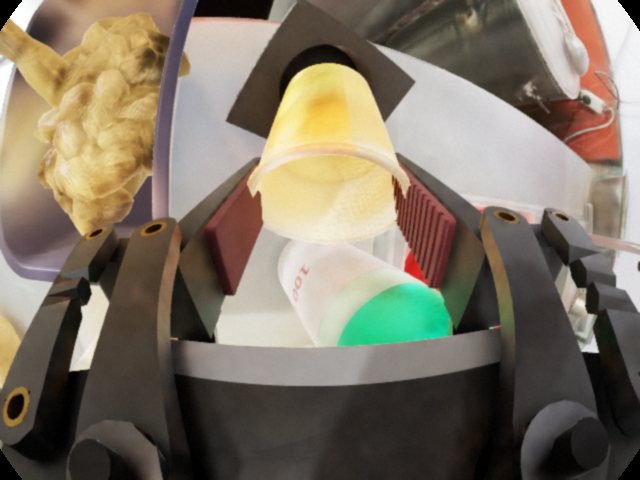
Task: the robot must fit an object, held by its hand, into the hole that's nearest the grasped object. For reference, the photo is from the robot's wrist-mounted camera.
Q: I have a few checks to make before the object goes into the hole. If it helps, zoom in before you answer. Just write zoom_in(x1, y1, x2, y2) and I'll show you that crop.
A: zoom_in(210, 0, 470, 260)
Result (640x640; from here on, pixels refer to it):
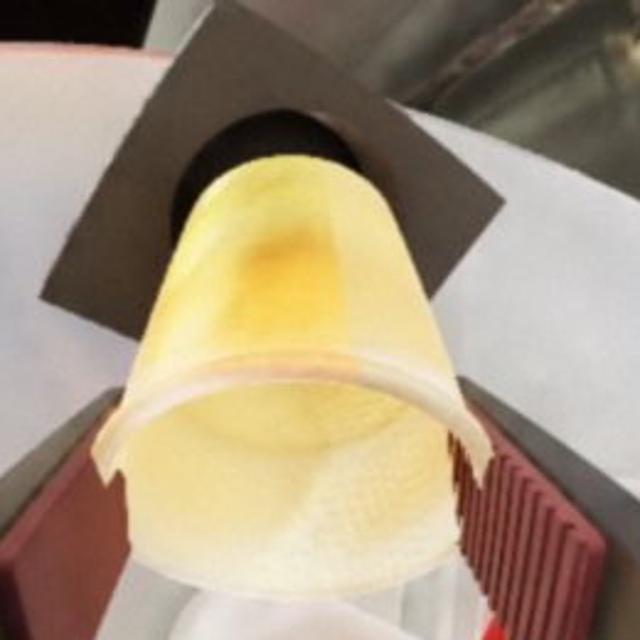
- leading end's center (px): (291, 243)
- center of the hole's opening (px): (290, 223)
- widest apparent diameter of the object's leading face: 208 px
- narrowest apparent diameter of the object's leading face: 166 px
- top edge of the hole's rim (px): (291, 108)
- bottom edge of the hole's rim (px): (289, 330)
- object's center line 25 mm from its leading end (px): (292, 312)
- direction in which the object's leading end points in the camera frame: [0.02, -0.90, 0.44]
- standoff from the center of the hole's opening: 11 mm
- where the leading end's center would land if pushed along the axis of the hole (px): (280, 233)
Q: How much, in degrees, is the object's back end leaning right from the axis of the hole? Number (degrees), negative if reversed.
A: -12
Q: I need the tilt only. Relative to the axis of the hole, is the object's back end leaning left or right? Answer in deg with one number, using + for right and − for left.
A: -12
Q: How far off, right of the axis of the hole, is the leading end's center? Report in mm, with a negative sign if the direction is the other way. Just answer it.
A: -2
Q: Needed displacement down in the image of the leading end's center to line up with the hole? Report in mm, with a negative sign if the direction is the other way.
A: -2
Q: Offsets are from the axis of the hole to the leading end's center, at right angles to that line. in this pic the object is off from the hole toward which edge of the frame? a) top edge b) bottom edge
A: b
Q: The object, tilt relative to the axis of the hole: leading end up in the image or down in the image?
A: up
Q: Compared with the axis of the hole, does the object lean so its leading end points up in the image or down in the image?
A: up
